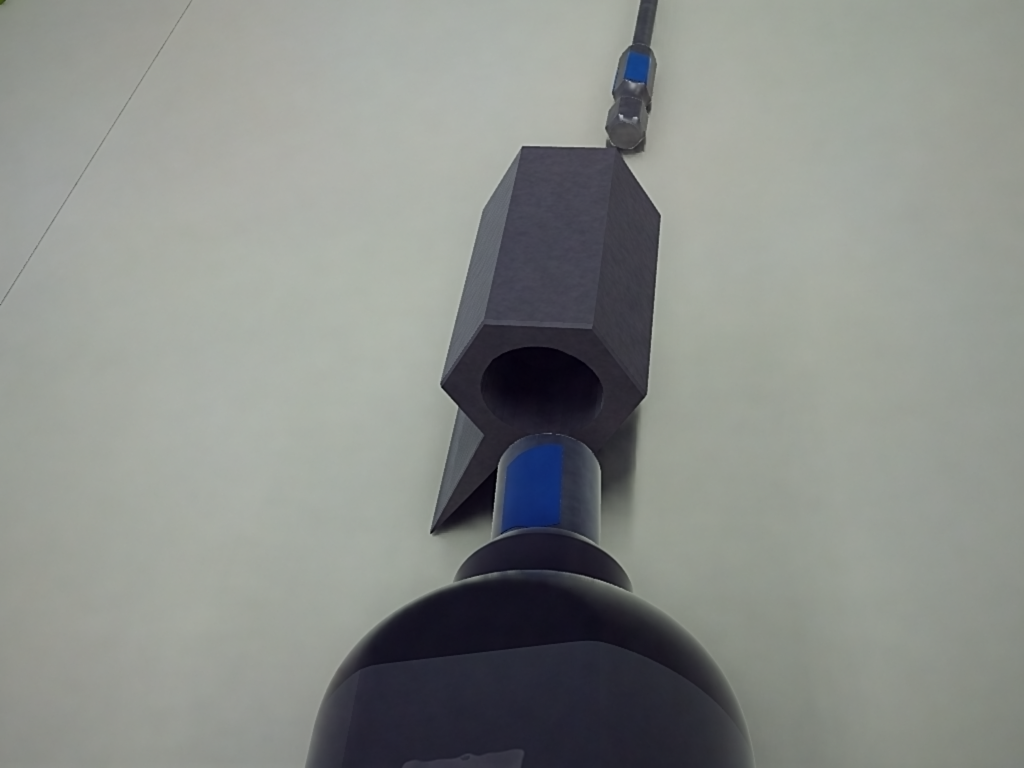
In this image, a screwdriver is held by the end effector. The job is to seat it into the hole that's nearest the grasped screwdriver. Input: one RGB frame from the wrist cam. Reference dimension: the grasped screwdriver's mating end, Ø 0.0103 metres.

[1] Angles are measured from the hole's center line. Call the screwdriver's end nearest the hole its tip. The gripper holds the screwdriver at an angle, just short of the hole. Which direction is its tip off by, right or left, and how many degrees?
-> Left, 3.6 degrees
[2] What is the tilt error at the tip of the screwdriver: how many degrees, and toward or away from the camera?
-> 6.7° away from the camera
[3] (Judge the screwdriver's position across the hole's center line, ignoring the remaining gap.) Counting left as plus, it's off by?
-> -2.1 mm
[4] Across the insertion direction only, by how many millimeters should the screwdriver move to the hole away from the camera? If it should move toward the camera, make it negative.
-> +6.3 mm
